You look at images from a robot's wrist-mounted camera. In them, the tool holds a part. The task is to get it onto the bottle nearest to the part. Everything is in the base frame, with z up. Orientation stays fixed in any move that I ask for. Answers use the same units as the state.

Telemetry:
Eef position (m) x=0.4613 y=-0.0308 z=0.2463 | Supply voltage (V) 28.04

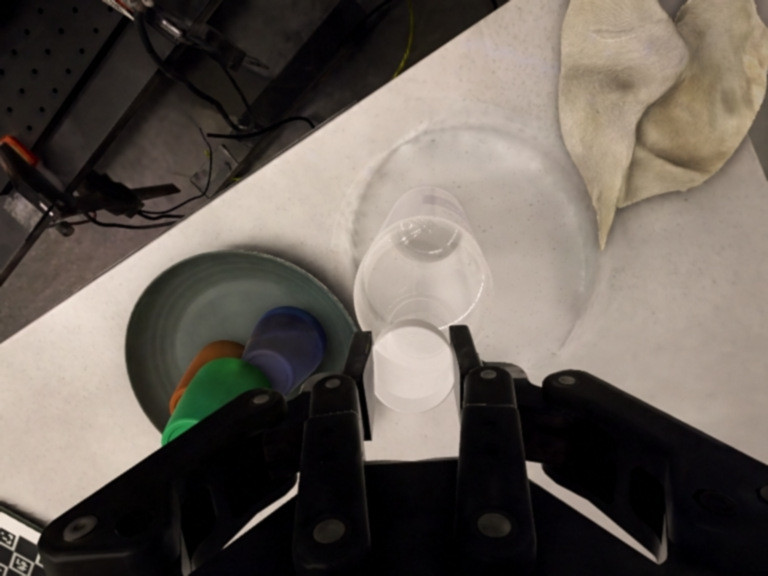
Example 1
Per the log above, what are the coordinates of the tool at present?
x=0.4613 y=-0.0308 z=0.2463
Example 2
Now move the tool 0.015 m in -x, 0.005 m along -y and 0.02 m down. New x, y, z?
x=0.4463 y=-0.0358 z=0.2263
